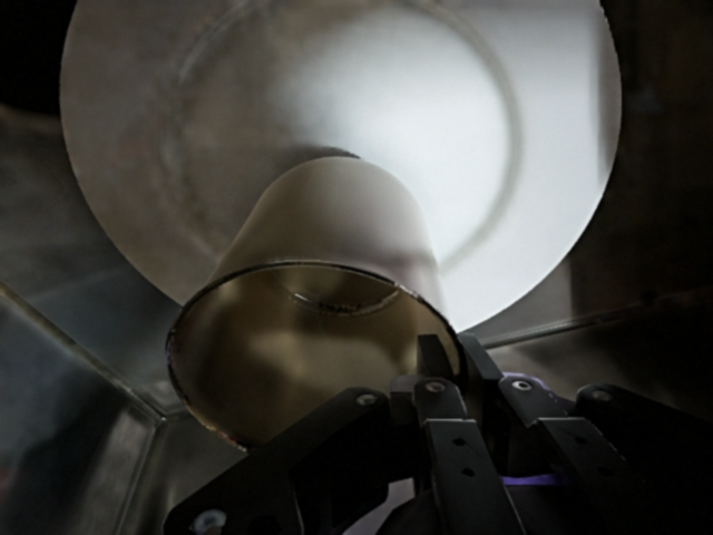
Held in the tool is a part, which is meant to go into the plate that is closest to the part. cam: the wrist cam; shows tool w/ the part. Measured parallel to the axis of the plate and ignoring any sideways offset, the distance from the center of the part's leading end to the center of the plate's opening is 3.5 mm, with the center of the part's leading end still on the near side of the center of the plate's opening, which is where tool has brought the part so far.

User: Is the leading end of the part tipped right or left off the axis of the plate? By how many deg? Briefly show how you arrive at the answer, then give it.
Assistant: Leading end at (341, 239)
50 mm back along its center line: (336, 314)
If it were straight, that would be at (338, 322)
The difference has a component of 1.4 px left
At about 2.7 px/mm, that's 1.4 / 2.7 = 0.5 mm
Its tail end leans asin(0.5 / 50) = 1° that way, so its leading end points right
Answer: Right, 1°

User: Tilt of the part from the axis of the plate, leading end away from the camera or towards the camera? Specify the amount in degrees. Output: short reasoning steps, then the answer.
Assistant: If it were straight, the part would be seen about 38° from end-on
It's seen about 34° from end-on
Its tail end leans 38 - 34 = 4° towards the camera, so its leading end points away from the camera
Answer: Away, 4°

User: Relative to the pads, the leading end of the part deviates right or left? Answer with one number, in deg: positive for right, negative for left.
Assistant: 1

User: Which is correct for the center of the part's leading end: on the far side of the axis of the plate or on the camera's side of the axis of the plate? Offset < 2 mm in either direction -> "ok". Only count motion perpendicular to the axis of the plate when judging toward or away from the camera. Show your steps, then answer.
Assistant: Leading end at (341, 239), plate at (338, 194)
Gap along the axis ≈ 3.5 mm
Pushed straight in, it lands at (341, 234)
Its miss has a component of 39.6 px away from the camera
Scale that way ≈ 1.86 px/mm
Offset = 39.6 / 1.86 = 21.3 mm
Answer: Far side
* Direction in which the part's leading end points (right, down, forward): [0.00, -0.60, 0.80]
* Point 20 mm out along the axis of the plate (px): (336, 222)
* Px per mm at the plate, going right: 2.3
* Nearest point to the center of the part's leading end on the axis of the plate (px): (338, 199)
